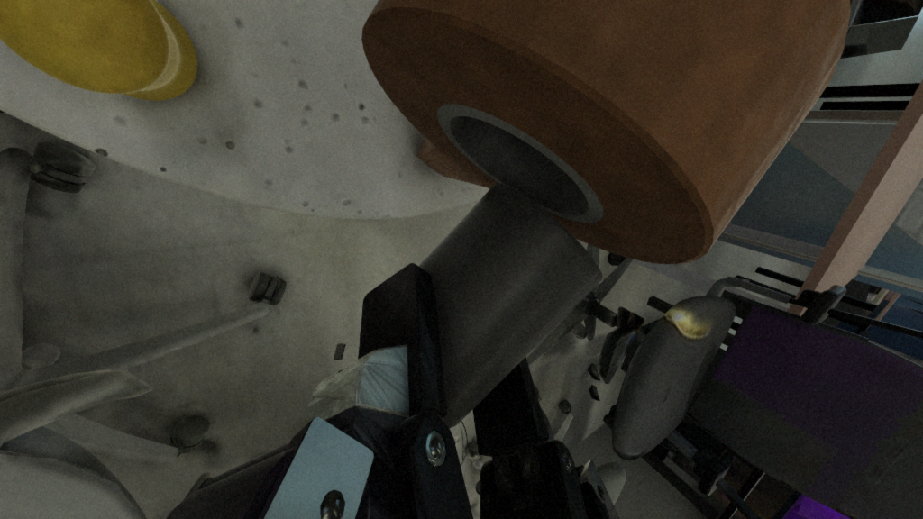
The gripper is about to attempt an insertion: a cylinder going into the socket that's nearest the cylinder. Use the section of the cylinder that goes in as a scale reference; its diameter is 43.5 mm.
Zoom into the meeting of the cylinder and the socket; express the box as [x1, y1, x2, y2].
[320, 50, 730, 460]
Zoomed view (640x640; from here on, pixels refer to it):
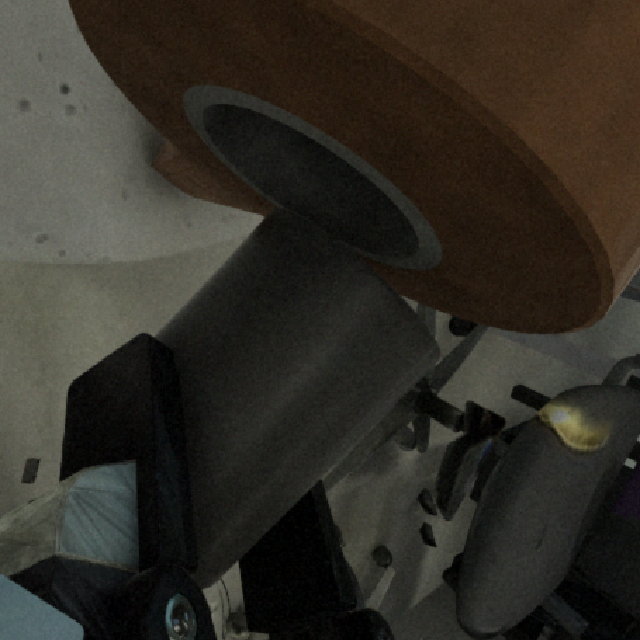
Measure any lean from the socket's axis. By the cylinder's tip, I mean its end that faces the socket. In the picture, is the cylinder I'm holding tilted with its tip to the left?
No
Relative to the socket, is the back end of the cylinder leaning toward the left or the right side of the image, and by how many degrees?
Toward the left side, 10 degrees
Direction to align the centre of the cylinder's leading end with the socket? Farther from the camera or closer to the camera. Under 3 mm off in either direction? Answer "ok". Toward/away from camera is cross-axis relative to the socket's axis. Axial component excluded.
Closer
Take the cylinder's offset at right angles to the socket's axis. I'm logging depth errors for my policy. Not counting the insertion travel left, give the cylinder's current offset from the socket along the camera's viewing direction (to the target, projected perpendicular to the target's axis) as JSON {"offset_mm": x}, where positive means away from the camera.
{"offset_mm": 11}
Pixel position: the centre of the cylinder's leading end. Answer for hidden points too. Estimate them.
(353, 283)
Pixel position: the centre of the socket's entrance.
(305, 189)
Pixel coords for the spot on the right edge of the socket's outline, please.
(413, 256)
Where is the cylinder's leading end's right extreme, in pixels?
(435, 358)
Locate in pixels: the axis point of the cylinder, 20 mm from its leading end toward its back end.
(283, 354)
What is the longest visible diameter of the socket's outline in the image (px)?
255
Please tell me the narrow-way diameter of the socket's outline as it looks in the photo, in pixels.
73
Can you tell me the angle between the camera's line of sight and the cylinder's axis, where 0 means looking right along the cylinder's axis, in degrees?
80
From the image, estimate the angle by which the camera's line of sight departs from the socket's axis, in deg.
75
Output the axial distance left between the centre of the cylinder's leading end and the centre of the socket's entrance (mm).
8
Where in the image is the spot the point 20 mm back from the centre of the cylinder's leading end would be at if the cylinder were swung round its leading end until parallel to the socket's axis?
(297, 365)
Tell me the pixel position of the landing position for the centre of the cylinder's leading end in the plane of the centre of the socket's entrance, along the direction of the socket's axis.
(375, 250)
